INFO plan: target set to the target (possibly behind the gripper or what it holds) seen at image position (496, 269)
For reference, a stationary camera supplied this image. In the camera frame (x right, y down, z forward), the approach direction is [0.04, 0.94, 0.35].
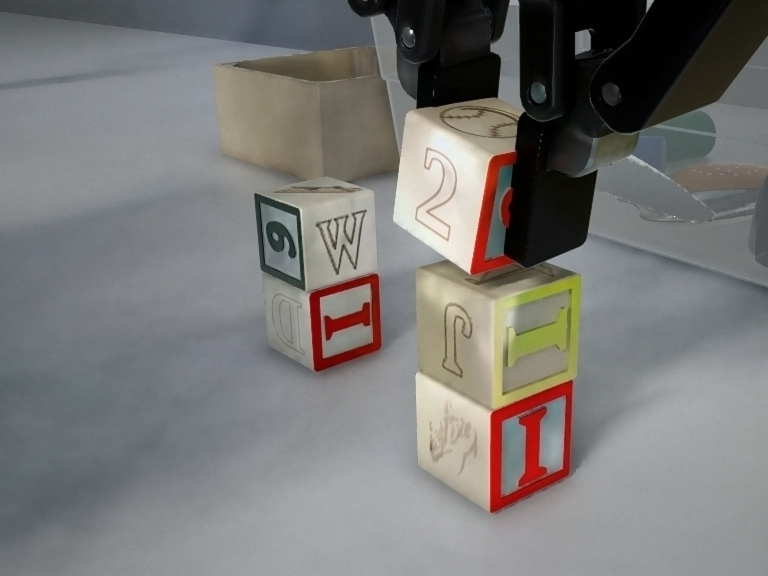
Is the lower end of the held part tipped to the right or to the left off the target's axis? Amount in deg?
Left, 9 degrees
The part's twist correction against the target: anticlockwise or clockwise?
The twist correction is clockwise.
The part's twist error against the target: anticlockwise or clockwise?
The twist error is anticlockwise.
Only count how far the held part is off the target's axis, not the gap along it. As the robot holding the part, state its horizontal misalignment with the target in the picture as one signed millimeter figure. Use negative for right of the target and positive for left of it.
+5.7 mm
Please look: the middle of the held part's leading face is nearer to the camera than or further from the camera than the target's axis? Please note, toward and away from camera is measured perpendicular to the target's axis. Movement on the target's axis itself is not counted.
Nearer
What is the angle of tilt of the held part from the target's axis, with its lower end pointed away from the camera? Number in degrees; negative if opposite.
+9
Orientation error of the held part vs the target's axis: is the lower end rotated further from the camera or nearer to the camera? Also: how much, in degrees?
Further, 9 degrees
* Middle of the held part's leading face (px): [474, 237]
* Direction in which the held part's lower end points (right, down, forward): [-0.11, 0.86, 0.50]
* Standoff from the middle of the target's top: 9.4 mm
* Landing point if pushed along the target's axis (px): [474, 272]
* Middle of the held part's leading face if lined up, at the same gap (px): [497, 234]
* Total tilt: 13 degrees
